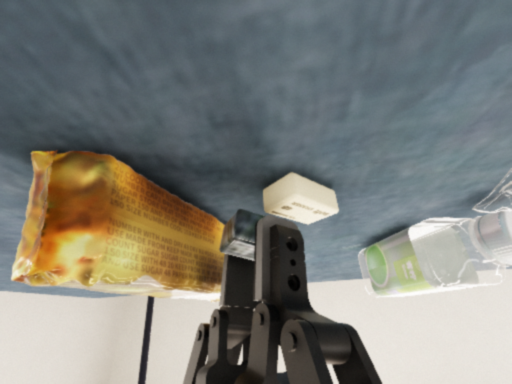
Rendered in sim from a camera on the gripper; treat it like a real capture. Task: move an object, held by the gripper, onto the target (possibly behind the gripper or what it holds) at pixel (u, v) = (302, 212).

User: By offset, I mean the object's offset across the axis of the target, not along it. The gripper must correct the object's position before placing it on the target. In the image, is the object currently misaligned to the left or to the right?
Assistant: To the left
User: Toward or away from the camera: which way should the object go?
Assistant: Away from the camera
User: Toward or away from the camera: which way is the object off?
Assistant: Toward the camera
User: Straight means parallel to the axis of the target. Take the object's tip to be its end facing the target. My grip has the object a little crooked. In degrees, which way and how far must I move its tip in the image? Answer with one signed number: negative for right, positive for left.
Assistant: 7.9°
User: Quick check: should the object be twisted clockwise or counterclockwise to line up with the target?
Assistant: clockwise
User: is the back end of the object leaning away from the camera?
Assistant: no
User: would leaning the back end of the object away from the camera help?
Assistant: yes
